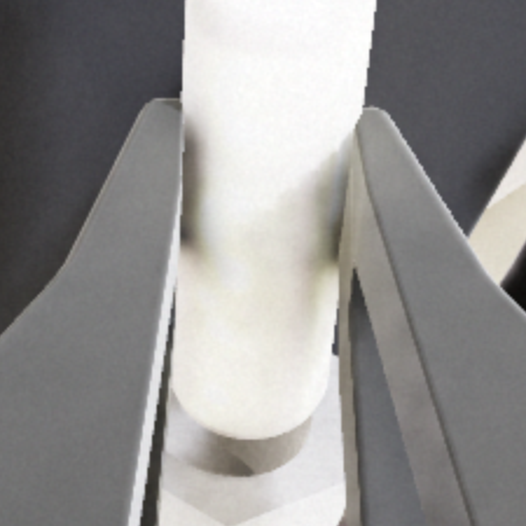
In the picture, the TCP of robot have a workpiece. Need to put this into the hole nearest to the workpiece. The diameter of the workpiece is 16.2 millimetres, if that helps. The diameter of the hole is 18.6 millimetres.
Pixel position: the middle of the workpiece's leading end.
(247, 390)

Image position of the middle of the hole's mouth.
(225, 403)

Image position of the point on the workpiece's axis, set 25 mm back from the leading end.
(262, 219)

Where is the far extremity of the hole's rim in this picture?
(248, 341)

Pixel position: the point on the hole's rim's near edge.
(201, 470)

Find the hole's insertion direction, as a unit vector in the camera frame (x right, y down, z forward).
[-0.27, 0.74, 0.62]

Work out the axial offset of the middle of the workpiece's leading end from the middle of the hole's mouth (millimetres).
2.5

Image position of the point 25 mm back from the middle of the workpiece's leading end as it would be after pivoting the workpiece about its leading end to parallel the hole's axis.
(308, 225)

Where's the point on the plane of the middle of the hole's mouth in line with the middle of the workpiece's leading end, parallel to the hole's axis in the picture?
(241, 406)

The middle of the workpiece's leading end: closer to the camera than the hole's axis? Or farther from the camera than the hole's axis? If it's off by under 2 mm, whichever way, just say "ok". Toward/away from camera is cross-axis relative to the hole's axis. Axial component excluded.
ok

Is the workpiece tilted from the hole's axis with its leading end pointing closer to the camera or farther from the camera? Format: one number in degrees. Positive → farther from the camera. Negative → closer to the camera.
+2

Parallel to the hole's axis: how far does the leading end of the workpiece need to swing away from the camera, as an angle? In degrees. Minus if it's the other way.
-2
